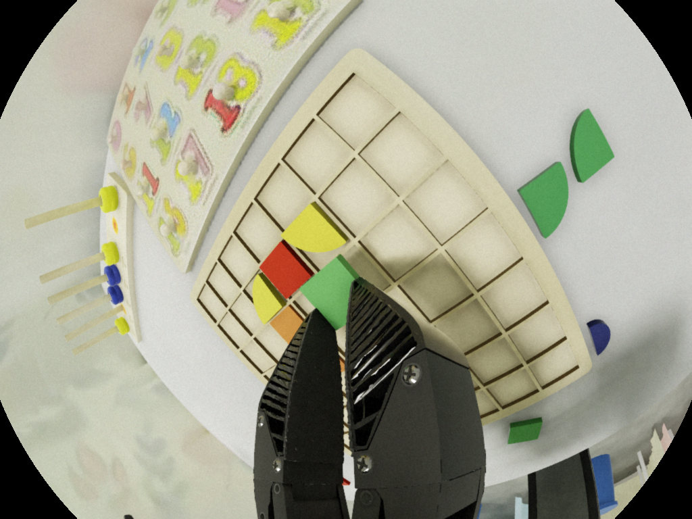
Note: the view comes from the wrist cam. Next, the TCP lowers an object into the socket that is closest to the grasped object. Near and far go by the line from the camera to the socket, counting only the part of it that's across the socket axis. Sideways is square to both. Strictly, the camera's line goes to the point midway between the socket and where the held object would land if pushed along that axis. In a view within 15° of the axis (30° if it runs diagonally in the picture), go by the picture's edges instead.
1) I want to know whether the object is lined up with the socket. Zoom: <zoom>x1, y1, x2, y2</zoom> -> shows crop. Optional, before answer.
<zoom>270, 210, 410, 350</zoom>
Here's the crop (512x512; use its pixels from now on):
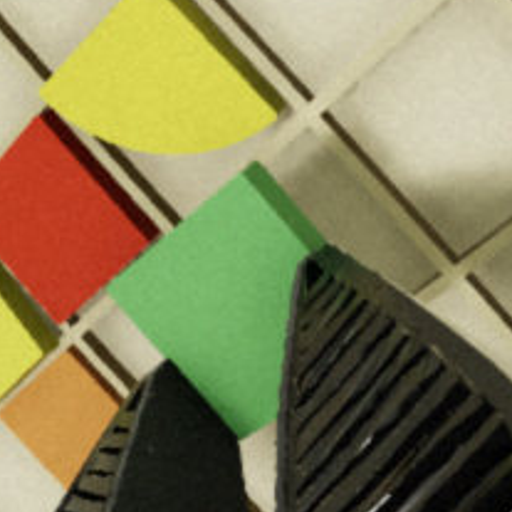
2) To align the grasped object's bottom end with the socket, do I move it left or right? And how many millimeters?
1.9 mm right
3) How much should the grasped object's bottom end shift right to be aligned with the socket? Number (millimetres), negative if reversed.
1.9
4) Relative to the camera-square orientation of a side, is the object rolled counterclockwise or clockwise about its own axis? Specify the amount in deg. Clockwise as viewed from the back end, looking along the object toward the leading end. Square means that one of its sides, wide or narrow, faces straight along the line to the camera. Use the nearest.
11 degrees clockwise
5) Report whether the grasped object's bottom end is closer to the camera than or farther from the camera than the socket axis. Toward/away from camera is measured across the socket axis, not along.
closer
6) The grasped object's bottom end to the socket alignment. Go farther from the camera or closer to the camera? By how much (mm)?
2.4 mm farther
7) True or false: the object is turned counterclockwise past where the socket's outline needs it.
False
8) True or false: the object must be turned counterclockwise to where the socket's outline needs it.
True
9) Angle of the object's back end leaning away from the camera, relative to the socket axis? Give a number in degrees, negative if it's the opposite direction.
-1
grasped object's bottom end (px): x=254, y=299
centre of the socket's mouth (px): x=308, y=256
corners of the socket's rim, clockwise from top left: x=183, y=238, x=308, y=123, x=444, y=275, x=307, y=373
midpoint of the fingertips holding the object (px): x=262, y=316
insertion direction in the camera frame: [0.35, -0.34, 0.87]
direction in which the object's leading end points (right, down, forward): [0.34, -0.33, 0.88]
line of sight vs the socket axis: 31 degrees
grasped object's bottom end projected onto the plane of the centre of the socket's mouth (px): x=307, y=237
